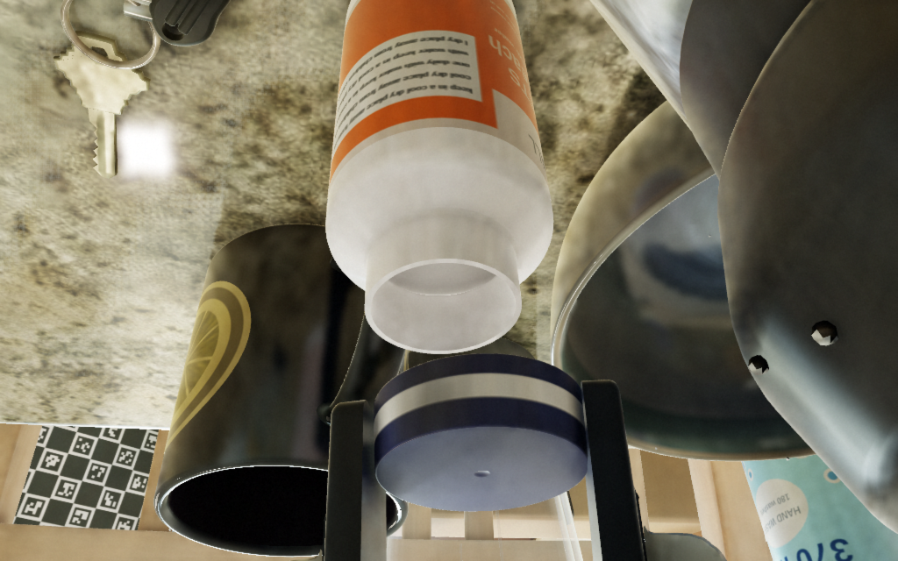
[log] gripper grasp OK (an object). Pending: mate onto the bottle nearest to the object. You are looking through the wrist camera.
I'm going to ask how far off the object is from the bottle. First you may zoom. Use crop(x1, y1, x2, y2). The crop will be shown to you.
crop(280, 70, 680, 470)
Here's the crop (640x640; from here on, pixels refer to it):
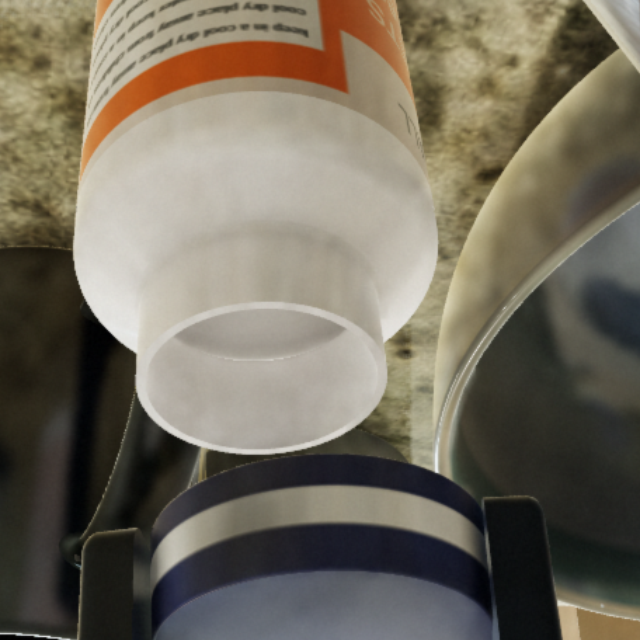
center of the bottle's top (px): (262,384)
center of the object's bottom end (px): (317,539)
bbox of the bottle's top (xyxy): [134, 300, 387, 455]
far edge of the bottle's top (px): (268,454)
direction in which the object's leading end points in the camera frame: [-0.03, -0.79, 0.61]
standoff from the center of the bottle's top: 18.5 mm
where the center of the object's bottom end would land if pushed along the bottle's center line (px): (308,414)
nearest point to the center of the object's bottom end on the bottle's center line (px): (267,512)

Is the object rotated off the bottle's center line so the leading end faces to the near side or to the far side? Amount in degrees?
1° to the near side

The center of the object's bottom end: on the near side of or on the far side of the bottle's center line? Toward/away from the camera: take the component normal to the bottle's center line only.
far side

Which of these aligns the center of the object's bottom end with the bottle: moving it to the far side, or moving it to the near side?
near side

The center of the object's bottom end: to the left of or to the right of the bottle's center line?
right

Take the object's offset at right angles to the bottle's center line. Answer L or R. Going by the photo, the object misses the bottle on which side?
R

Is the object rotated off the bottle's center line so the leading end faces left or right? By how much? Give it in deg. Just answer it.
1° right
